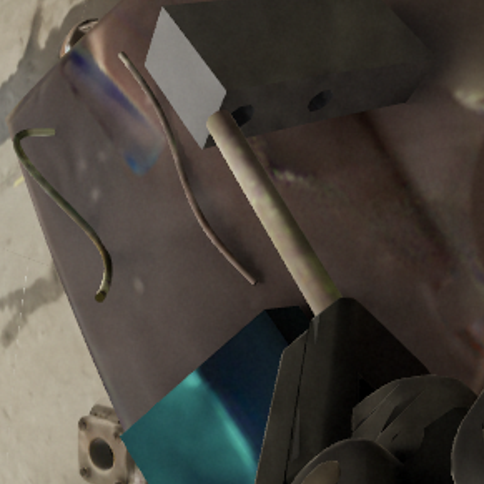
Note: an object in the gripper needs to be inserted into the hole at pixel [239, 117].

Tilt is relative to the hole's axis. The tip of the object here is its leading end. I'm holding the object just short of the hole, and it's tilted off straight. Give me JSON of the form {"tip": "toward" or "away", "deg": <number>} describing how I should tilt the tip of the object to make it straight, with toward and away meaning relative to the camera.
{"tip": "toward", "deg": 10}

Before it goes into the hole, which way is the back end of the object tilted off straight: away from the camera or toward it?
The back end is tilted 10° toward the camera.

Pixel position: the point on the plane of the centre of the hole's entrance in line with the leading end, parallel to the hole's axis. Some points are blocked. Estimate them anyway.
[205, 102]

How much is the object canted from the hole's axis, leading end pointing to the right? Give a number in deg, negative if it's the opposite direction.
3

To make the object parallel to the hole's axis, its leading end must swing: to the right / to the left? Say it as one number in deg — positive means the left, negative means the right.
3

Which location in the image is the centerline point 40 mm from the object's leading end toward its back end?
[312, 277]

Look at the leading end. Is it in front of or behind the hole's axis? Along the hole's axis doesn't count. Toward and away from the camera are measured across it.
In front

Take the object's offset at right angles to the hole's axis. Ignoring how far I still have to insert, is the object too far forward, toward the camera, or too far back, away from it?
It's too far forward.

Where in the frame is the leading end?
[218, 120]

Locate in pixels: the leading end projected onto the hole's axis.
[252, 134]

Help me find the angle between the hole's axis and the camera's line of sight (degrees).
60°
